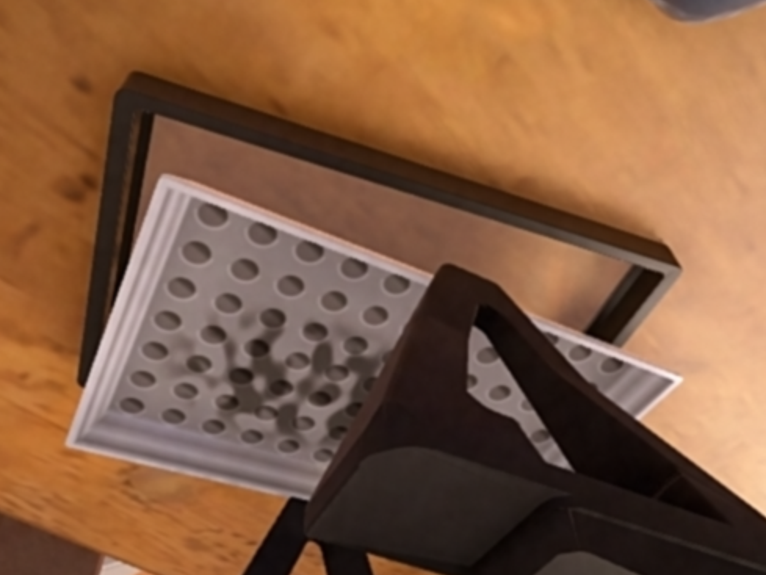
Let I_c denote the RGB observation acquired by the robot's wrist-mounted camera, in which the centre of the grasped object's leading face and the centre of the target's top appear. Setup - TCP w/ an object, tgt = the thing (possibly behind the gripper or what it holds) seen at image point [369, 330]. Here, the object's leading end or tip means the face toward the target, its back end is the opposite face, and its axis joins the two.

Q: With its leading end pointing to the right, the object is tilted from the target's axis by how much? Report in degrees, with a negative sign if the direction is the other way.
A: -1
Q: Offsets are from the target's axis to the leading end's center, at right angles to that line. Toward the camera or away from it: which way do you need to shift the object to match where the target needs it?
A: Toward
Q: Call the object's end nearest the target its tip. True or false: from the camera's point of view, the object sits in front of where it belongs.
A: False
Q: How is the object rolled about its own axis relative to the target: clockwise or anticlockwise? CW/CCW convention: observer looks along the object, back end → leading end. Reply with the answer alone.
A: clockwise
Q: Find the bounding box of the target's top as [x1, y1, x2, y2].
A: [74, 83, 689, 475]
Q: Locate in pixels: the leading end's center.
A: [373, 380]
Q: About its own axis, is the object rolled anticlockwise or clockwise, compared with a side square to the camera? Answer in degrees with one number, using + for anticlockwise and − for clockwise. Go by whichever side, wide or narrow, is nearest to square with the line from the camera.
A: -30
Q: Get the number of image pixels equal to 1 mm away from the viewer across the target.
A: 2.8
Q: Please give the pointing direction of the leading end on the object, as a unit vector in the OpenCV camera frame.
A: [-0.08, -0.65, 0.76]
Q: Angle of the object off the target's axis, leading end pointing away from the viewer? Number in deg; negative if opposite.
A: 0
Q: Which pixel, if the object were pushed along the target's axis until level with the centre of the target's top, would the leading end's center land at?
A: [372, 348]
